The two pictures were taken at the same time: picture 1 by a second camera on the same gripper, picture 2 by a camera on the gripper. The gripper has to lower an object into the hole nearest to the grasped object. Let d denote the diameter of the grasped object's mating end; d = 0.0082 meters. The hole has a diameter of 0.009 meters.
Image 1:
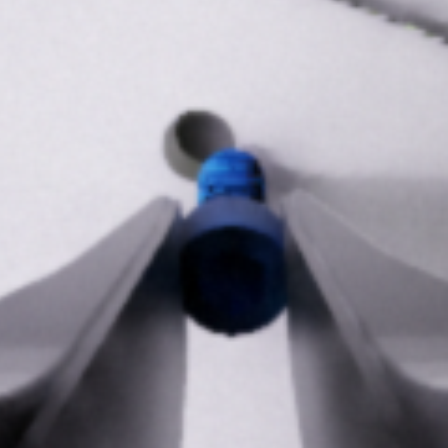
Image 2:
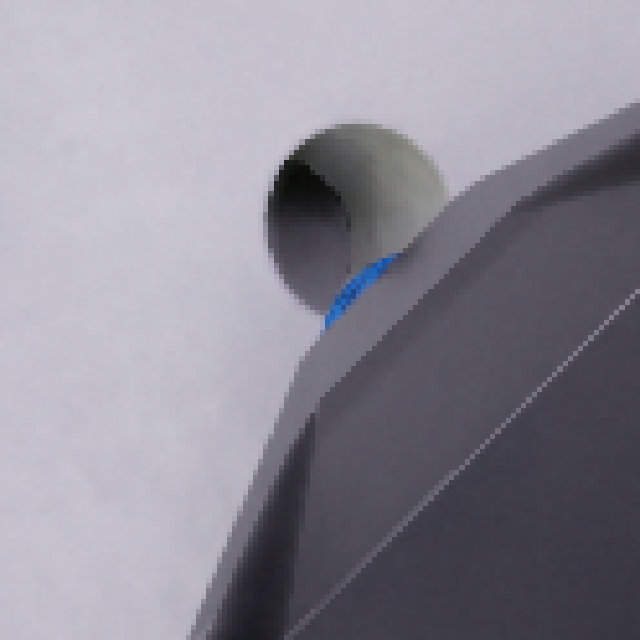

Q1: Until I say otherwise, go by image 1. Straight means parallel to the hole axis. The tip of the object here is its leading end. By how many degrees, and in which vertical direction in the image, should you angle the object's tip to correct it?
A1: 12° down
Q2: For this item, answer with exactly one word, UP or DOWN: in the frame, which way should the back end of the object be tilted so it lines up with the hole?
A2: UP
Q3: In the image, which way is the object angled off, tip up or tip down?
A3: Tip up
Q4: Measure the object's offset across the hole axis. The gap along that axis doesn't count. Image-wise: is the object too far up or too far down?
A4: Too far down
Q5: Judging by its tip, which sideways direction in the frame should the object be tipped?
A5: Right
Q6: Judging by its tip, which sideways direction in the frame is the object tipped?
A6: Left
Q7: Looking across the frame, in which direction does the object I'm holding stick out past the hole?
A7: To the right.
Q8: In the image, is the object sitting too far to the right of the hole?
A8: Yes
